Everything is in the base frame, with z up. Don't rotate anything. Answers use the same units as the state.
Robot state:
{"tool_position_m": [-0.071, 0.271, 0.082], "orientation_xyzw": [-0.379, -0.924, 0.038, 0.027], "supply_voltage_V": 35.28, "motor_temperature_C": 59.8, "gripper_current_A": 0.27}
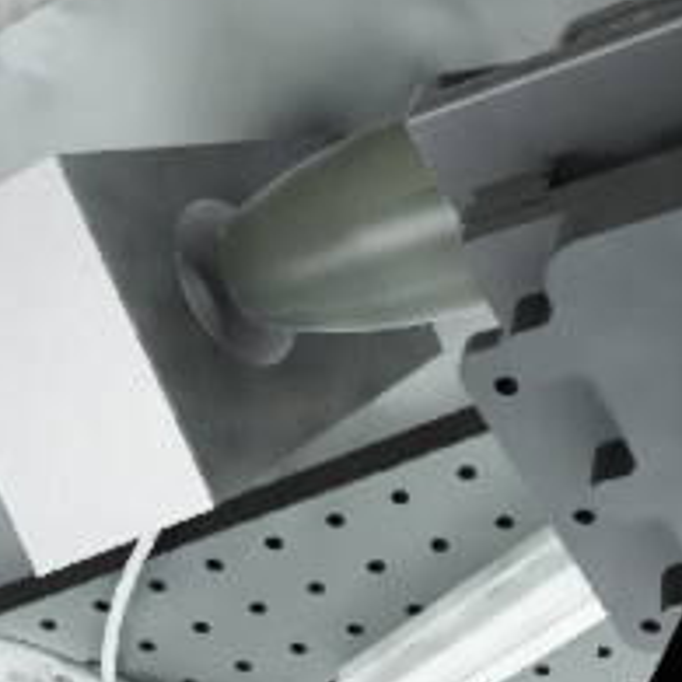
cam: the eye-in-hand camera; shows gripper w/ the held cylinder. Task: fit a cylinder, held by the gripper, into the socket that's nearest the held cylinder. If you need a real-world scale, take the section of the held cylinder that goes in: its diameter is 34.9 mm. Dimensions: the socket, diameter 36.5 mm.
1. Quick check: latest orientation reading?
[-0.379, -0.924, 0.038, 0.027]
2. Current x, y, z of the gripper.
[-0.071, 0.271, 0.082]
